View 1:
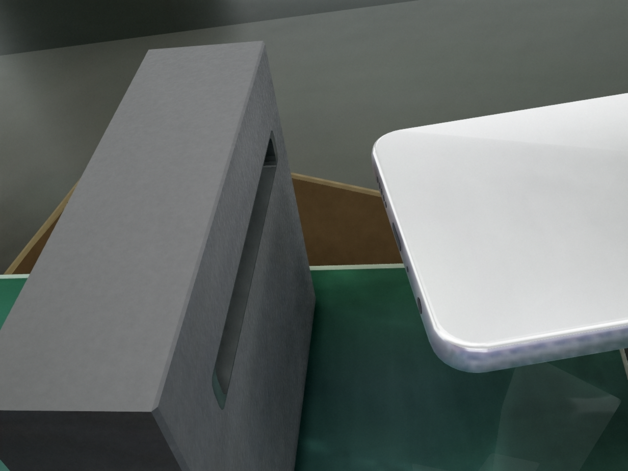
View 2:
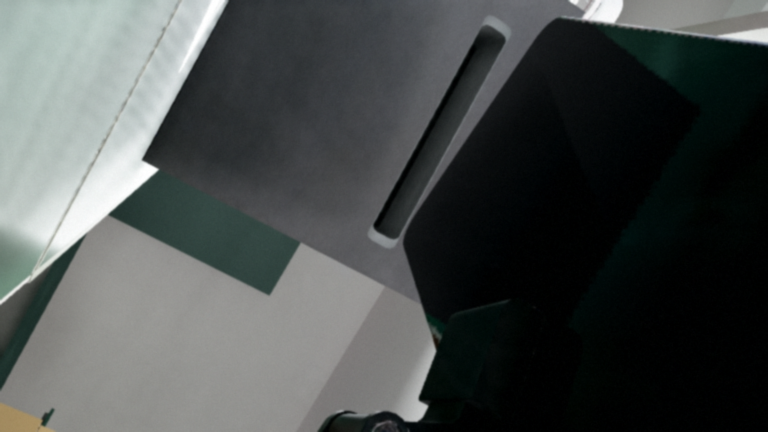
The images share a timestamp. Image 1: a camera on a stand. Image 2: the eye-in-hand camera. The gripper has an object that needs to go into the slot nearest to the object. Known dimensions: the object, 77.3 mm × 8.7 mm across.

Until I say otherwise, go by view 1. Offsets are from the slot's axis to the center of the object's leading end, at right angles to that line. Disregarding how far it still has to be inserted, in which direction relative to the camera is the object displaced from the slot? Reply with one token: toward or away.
toward

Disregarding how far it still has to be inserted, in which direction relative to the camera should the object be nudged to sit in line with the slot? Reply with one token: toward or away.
away

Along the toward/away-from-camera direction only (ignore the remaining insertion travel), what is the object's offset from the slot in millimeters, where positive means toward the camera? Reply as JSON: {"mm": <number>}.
{"mm": 1.7}

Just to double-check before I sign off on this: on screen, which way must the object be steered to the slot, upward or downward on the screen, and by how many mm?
Downward, 1.3 mm

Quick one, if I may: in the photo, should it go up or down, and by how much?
Down, 1.3 mm

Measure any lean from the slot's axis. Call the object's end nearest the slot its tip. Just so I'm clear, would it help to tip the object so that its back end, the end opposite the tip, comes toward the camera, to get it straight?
Yes

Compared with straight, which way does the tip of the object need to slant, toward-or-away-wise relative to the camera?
Away from the camera

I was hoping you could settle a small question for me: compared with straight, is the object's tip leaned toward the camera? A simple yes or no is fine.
Yes

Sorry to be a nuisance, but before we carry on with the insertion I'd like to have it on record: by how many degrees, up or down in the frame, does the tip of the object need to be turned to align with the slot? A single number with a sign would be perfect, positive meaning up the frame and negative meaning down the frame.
+7.7°

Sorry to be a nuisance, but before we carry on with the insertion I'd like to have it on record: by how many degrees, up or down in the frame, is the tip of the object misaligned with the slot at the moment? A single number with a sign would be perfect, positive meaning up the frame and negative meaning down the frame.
-7.7°

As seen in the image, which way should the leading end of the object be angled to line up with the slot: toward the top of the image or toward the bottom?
top
